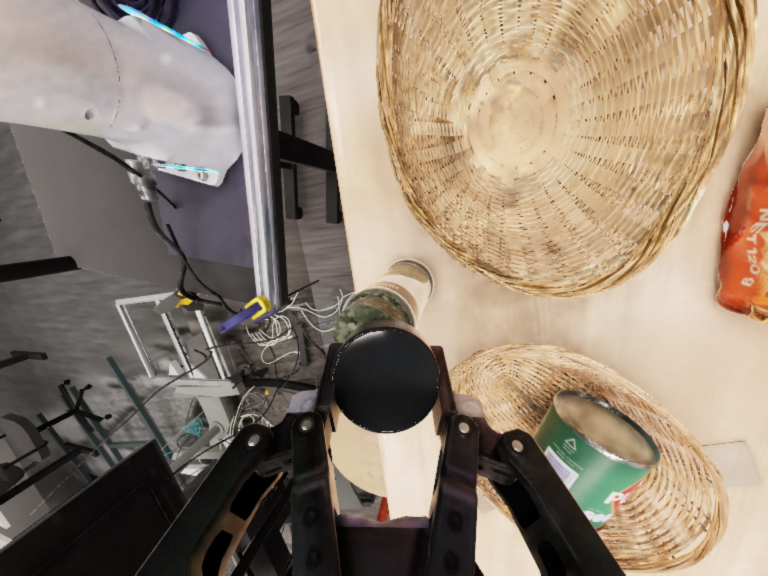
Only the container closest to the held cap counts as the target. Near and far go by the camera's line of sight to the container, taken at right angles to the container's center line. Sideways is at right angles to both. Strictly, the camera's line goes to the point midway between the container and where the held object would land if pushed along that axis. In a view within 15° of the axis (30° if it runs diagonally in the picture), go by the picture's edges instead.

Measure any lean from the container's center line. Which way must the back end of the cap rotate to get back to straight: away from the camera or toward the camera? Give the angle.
Away from the camera, 19°

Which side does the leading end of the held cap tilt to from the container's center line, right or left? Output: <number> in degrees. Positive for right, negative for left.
-7

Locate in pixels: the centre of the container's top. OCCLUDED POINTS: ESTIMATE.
(366,340)

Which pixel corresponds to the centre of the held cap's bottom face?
(386,365)

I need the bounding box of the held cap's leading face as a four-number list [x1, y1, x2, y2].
[338, 318, 433, 411]

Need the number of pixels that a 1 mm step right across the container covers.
1.8

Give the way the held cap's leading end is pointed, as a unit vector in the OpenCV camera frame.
[0.03, -0.07, 1.00]

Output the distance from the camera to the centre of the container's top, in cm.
14.9 cm

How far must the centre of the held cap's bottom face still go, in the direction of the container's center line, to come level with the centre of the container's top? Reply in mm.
9.4 mm

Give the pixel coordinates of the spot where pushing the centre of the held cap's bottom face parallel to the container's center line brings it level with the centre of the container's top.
(390,356)

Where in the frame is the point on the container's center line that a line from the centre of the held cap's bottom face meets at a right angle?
(359,348)

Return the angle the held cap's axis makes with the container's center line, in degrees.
20
